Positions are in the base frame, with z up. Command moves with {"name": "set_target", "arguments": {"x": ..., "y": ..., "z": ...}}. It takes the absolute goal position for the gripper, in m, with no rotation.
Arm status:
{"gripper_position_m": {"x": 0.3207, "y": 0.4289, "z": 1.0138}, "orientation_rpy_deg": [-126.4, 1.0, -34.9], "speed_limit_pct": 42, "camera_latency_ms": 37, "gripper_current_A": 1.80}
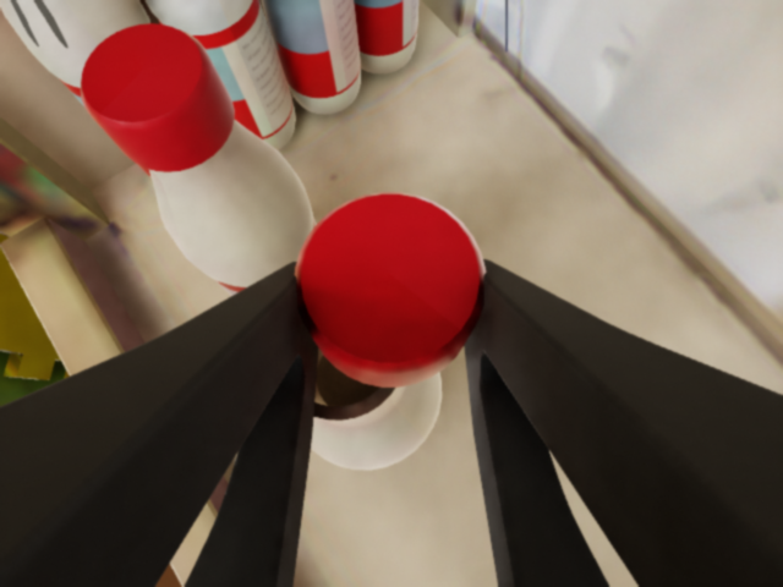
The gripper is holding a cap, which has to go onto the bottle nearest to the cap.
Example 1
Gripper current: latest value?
1.80 A
